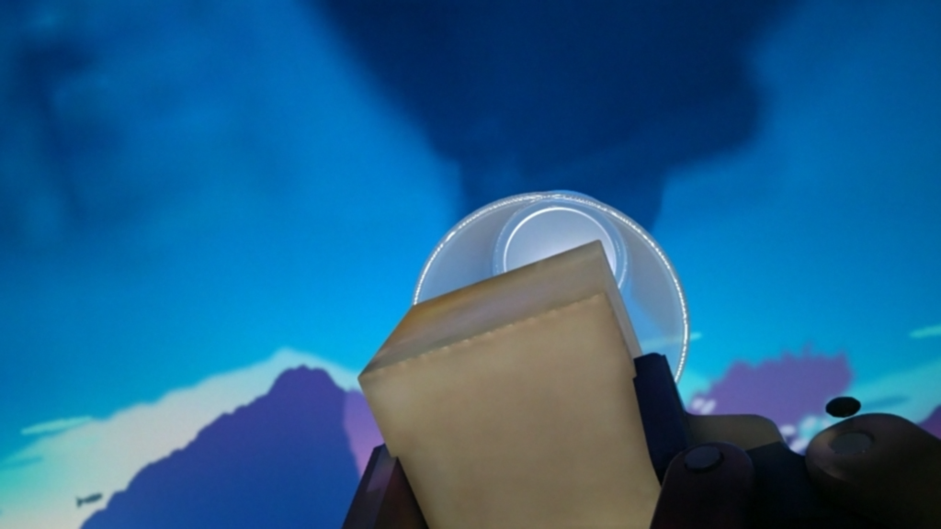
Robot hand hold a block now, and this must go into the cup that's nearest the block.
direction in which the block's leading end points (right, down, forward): [0.14, -0.22, 0.96]

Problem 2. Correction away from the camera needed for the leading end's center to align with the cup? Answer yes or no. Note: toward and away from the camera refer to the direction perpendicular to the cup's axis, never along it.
yes

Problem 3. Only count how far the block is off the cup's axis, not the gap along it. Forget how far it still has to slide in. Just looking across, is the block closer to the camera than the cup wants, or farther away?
closer
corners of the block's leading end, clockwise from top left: [410, 305], [600, 237], [669, 425], [483, 480]

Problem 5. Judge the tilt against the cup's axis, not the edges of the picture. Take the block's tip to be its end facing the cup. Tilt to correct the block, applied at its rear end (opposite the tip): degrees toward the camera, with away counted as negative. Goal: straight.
2°

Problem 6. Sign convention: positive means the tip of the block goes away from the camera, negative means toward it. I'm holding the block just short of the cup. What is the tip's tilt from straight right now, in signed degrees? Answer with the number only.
-2
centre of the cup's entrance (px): [545, 332]
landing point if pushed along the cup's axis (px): [550, 309]

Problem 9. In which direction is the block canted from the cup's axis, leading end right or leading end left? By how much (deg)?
1 degree left
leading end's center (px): [539, 364]
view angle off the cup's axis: 16 degrees
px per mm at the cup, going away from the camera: 3.0
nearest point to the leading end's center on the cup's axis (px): [533, 393]
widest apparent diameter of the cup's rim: 268 px
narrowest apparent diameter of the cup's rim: 255 px
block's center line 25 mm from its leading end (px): [532, 403]
